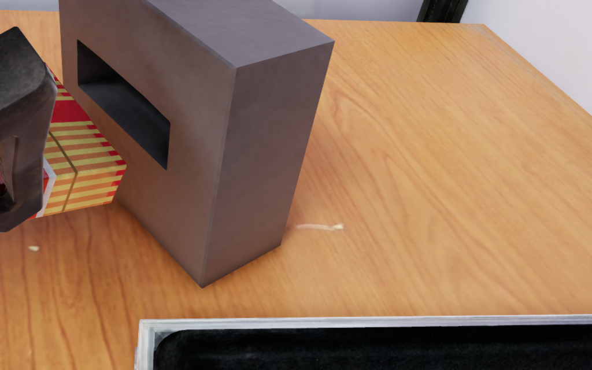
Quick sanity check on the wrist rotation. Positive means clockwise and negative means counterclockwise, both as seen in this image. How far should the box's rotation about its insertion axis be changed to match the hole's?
-9°
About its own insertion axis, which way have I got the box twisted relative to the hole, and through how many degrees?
Clockwise, through 9 degrees.
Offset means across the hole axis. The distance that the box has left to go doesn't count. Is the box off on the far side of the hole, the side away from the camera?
Yes
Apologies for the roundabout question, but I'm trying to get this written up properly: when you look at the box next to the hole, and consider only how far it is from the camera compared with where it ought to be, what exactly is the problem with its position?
It's too far from the camera
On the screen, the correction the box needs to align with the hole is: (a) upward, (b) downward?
(a) upward
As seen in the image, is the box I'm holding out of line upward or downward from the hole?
downward
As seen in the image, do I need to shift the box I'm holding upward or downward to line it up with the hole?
upward
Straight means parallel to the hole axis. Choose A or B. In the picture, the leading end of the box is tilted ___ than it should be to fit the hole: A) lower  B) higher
A
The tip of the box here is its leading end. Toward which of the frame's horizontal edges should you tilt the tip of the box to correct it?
Toward the top edge
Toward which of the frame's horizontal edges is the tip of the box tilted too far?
Toward the bottom edge
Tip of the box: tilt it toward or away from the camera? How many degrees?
Toward, 11°
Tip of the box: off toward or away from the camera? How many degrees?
Away, 11°
